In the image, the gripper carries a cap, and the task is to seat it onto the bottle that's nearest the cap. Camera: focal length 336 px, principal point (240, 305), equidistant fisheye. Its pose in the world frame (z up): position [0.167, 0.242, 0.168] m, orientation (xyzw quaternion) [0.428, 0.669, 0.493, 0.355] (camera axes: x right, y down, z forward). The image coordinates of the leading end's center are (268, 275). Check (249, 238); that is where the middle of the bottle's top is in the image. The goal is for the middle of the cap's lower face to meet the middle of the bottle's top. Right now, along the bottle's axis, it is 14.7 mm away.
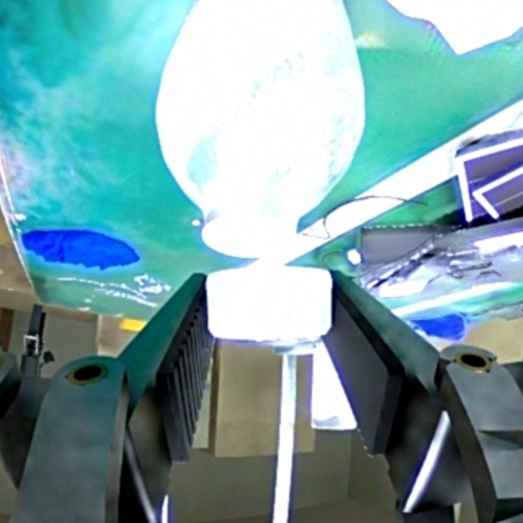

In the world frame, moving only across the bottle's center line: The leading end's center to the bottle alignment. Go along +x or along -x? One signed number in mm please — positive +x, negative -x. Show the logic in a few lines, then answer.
Move right ≈ -6.3 mm, along [-0.41, 0.91, 0.00]
Move to the far side ≈ 6.0 mm, along [0.91, 0.41, 0.00]
x: -6.3 × -0.41 + 6.0 × 0.91 = 8.0 mm
Answer: 8.0
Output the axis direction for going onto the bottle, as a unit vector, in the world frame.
[0.00, 0.00, -1.00]
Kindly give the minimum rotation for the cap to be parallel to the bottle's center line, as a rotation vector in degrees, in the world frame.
[9, -11, 0]
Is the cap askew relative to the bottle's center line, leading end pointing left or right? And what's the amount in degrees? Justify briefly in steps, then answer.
Leading end at (268, 275)
10 mm back along its center line: (269, 310)
If it were straight, that would be at (267, 308)
The difference has a component of 2.2 px right
At about 3.51 px/mm, that's 2.2 / 3.51 = 0.6 mm
Its rear end leans asin(0.6 / 10) = 3° that way, so its leading end points left
Answer: 3° left
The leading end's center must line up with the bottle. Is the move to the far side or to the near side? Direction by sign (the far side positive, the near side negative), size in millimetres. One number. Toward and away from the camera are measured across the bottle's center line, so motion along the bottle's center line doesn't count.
6.0
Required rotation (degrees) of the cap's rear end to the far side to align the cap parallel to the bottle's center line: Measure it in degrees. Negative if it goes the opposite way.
-14
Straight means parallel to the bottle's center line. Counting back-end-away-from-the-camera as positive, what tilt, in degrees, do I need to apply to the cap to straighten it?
-14 degrees
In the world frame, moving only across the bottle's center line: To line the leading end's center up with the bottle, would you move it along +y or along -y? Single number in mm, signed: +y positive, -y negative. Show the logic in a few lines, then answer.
Move right ≈ -6.3 mm, along [-0.41, 0.91, 0.00]
Move to the far side ≈ 6.0 mm, along [0.91, 0.41, 0.00]
y: -6.3 × 0.91 + 6.0 × 0.41 = -3.3 mm
Answer: -3.3
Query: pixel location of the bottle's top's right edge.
(296, 240)
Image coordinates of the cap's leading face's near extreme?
(272, 266)
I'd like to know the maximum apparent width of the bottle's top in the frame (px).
93
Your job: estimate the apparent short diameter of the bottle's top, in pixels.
42
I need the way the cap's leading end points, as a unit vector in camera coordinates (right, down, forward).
[-0.02, -1.00, 0.03]
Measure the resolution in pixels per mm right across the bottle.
3.1
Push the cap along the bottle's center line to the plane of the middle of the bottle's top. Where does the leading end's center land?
(269, 230)
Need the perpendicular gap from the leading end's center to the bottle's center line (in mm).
8.7
